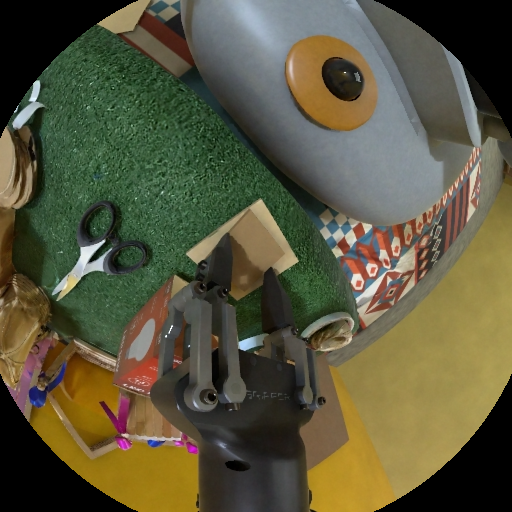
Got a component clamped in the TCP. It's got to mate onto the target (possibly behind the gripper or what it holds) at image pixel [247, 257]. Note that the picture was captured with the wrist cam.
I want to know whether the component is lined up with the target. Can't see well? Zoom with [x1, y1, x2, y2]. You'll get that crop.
[150, 150, 340, 340]
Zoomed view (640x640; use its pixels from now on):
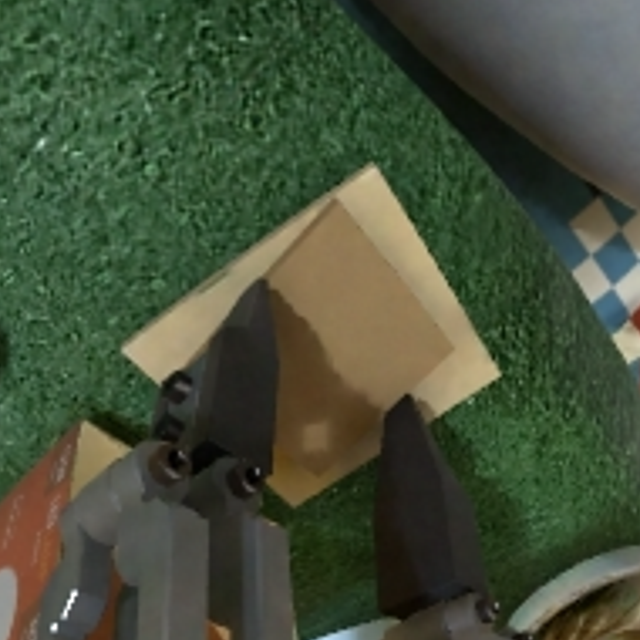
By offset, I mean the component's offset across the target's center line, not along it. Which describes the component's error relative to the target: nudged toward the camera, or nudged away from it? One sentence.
It's nudged toward the camera.
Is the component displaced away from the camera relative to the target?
No
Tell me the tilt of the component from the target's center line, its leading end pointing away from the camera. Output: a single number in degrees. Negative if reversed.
+2
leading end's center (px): (323, 348)
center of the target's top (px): (327, 363)
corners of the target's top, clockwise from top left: (118, 350), (374, 164), (507, 374), (294, 508)
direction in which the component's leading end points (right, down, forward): [-0.23, -0.51, 0.83]
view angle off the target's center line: 35°
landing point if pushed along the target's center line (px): (322, 345)
